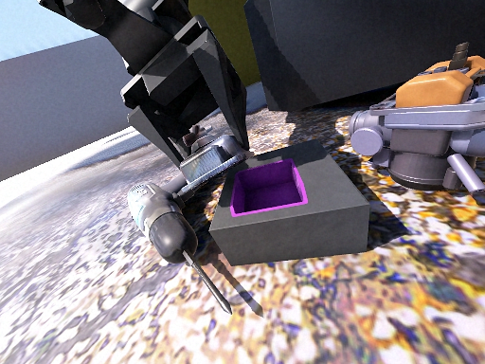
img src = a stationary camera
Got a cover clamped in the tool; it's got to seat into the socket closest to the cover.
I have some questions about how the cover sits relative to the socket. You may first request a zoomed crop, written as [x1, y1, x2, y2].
[100, 40, 360, 300]
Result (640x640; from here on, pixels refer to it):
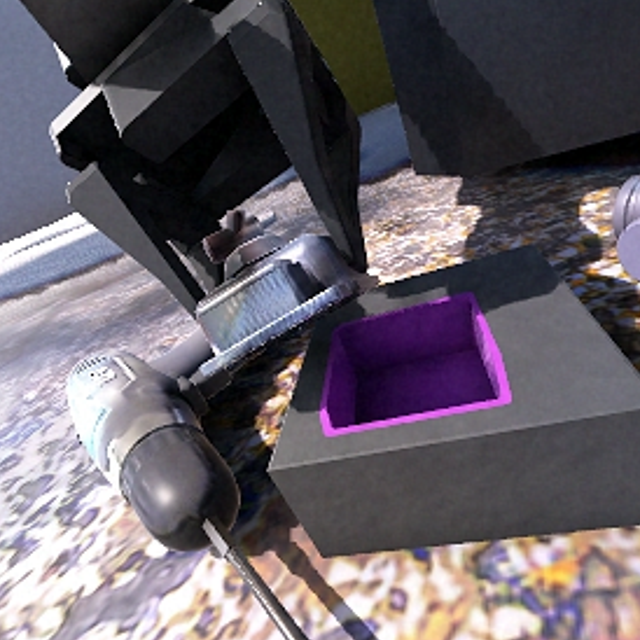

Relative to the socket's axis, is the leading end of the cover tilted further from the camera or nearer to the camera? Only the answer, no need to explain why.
nearer

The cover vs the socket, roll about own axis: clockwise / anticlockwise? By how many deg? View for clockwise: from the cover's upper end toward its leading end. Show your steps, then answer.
Across its leading end, its midline runs from [244, 362] to [370, 290]
Matched to the socket, that would run from [244, 362] to [370, 290]
So it's rolled about 0°
Final answer: 0°

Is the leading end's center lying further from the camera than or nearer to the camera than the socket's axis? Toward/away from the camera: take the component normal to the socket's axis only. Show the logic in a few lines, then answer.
Leading end at [303, 328], socket at [403, 354]
Gap along the axis ≈ 20.2 mm
Pushed straight in, it lands at [322, 370]
Its miss has a component of 14.2 px further from the camera
Scale that way ≈ 1.36 px/mm
Offset = 14.2 / 1.36 = 10.4 mm
Final answer: further

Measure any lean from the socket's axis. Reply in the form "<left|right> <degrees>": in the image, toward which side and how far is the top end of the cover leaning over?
left 8

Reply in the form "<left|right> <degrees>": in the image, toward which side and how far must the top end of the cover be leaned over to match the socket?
right 8

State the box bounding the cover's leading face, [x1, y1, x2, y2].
[193, 283, 385, 389]

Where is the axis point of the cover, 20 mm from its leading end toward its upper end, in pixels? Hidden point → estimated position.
[276, 282]

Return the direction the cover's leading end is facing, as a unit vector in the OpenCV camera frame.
[0.49, 0.87, 0.08]

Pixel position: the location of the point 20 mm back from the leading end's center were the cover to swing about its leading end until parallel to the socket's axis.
[282, 281]
